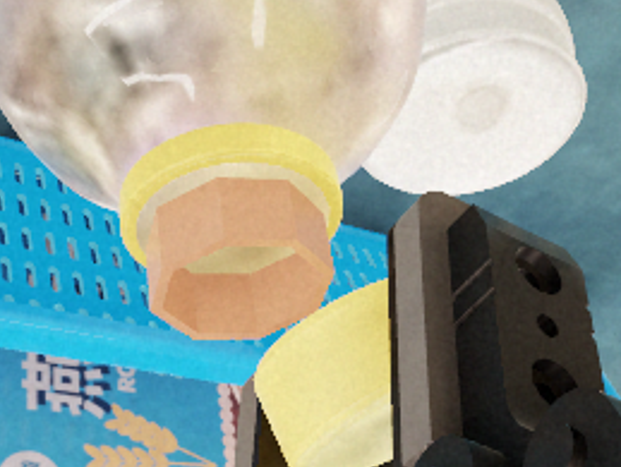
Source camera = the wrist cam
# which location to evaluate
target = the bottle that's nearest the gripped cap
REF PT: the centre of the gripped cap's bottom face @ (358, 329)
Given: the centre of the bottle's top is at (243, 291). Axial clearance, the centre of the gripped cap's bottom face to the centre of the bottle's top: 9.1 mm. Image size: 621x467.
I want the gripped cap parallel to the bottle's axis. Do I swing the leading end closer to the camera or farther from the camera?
farther
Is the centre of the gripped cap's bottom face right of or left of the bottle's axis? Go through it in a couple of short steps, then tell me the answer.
Leading end at (358, 329), bottle at (243, 291)
Gap along the axis ≈ 9.1 mm
Pushed straight on, it lands at (346, 271)
Its miss has a component of 105.5 px right
Scale that way ≈ 7.74 px/mm
Offset = 105.5 / 7.74 = 13.6 mm
Answer: right
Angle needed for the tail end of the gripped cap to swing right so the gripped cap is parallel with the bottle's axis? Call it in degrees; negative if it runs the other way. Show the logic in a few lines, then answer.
Leading end at (358, 329)
10 mm back along its center line: (392, 399)
If it were straight, that would be at (371, 399)
The difference has a component of 21.5 px right
At about 8.21 px/mm, that's 21.5 / 8.21 = 2.6 mm
Its tail end leans asin(2.6 / 10) = 15° that way, so its leading end points left
Answer: -15
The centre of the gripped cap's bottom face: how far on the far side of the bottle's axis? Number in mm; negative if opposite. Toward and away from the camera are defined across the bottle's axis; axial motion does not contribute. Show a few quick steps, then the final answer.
Leading end at (358, 329), bottle at (243, 291)
Gap along the axis ≈ 9.1 mm
Pushed straight on, it lands at (346, 271)
Its miss has a component of 2.4 px closer to the camera
Scale that way ≈ 4.31 px/mm
Offset = 2.4 / 4.31 = 0.6 mm
Answer: -0.6
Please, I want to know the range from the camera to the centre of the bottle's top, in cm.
16.3 cm
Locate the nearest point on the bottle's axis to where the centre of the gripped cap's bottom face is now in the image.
(250, 351)
